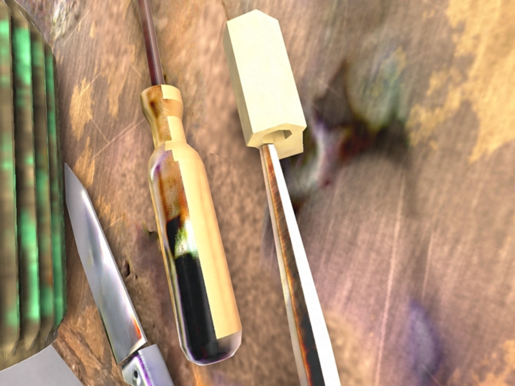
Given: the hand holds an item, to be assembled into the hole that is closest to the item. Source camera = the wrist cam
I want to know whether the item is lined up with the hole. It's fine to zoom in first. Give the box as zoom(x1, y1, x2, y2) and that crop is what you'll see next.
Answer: zoom(190, 100, 330, 240)
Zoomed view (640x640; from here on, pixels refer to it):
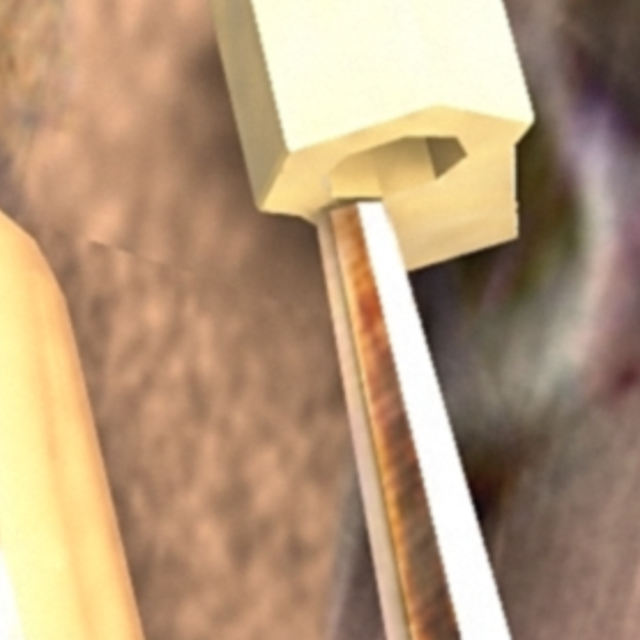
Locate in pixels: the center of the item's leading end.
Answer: (352, 215)
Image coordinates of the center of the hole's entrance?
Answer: (393, 168)
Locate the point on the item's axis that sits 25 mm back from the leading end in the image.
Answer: (419, 515)
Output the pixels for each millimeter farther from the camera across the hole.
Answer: 4.5
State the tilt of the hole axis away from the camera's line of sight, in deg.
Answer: 70°
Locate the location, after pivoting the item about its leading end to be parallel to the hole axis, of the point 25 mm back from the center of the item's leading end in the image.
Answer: (425, 513)
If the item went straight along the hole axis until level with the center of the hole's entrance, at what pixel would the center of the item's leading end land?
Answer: (349, 204)
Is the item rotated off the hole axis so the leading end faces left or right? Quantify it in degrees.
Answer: right, 1°
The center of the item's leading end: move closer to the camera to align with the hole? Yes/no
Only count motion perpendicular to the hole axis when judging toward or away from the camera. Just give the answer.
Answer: yes
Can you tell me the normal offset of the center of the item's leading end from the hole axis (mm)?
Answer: 6.9 mm
